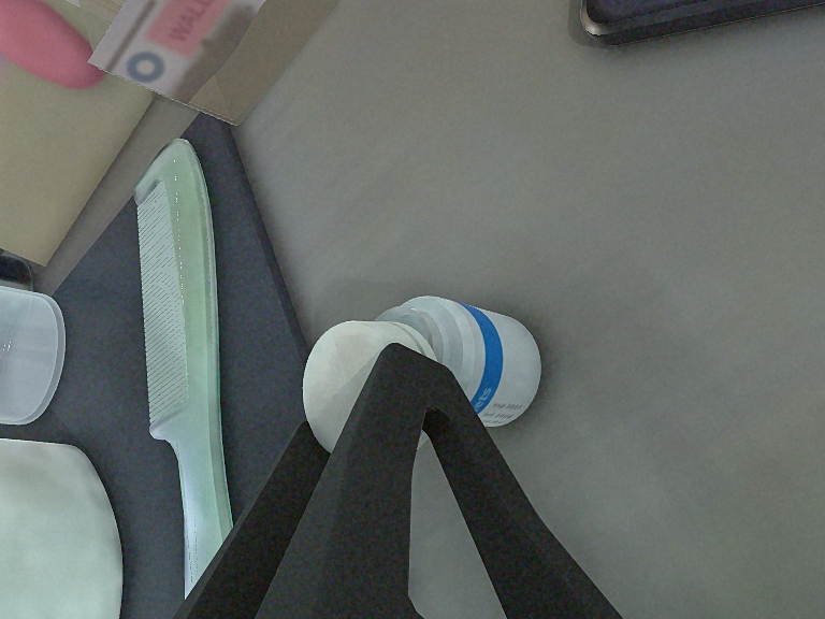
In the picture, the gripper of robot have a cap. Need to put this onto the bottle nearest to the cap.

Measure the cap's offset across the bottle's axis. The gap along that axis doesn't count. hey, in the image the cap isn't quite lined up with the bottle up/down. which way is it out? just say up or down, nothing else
down
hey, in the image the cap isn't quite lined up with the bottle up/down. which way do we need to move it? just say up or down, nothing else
up
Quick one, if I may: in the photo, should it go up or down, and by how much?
Up, 7.7 mm
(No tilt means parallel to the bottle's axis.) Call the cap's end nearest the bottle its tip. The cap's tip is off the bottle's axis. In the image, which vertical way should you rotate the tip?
Down
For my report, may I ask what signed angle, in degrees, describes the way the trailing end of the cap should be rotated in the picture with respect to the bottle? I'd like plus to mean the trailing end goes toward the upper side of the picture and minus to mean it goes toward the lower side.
+6°
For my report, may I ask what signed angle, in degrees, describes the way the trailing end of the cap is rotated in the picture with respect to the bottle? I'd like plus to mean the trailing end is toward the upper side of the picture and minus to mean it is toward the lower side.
-6°
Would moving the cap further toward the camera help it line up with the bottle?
No
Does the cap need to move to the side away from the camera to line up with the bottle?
Yes
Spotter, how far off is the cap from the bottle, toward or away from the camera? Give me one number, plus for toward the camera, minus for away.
+8.2 mm
